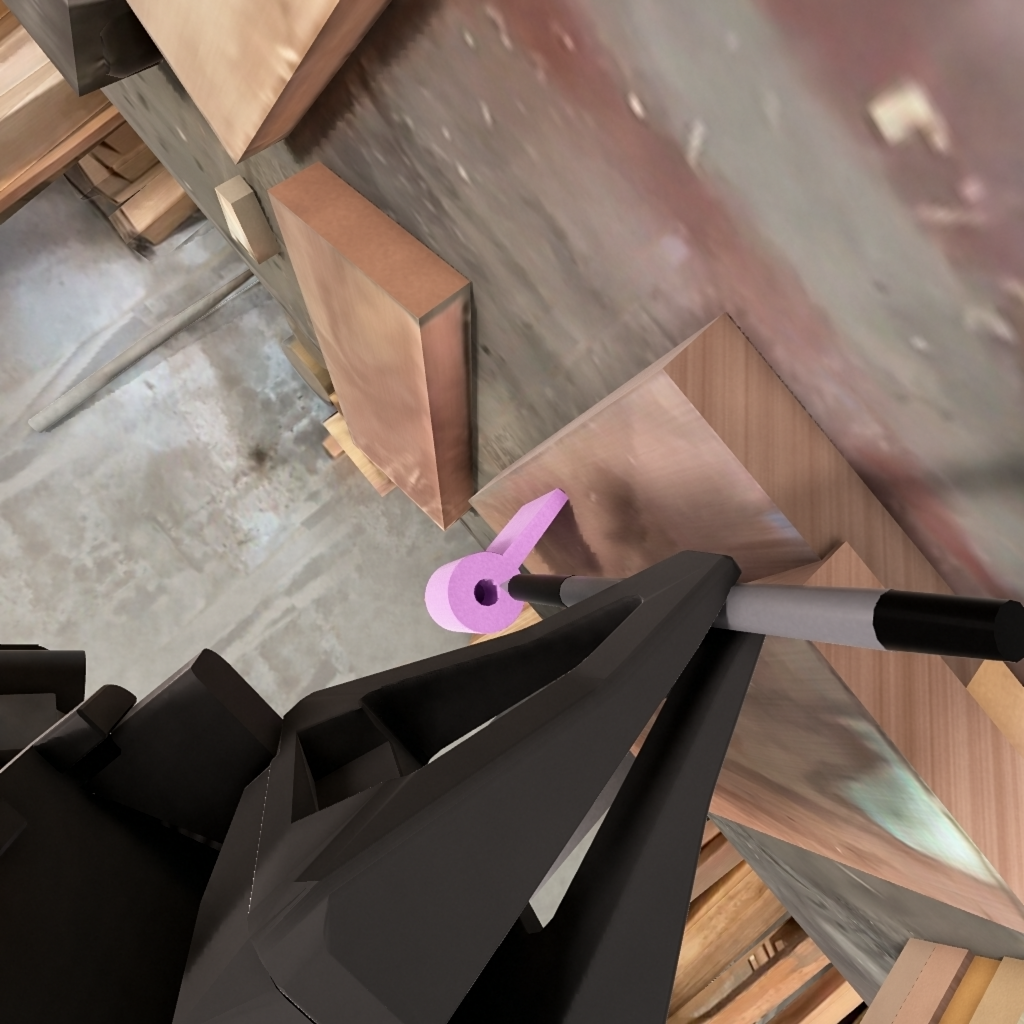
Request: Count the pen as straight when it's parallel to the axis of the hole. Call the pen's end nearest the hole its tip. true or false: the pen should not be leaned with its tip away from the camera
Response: false
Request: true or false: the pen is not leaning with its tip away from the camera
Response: true
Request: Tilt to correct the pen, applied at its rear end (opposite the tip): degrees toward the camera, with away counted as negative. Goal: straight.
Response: 5°
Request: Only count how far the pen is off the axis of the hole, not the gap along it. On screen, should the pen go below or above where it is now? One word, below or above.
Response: below
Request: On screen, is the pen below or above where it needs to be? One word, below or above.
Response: above
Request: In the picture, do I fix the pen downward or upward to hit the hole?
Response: Fix it downward in the picture.
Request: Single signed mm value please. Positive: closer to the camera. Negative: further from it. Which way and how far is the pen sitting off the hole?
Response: 0.9
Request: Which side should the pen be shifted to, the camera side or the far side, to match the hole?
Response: The far side, 0.9 mm.
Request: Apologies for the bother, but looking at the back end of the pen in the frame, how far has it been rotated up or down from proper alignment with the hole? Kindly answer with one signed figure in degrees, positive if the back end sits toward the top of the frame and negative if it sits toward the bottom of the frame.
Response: -5°
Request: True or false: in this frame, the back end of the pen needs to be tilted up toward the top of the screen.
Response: True
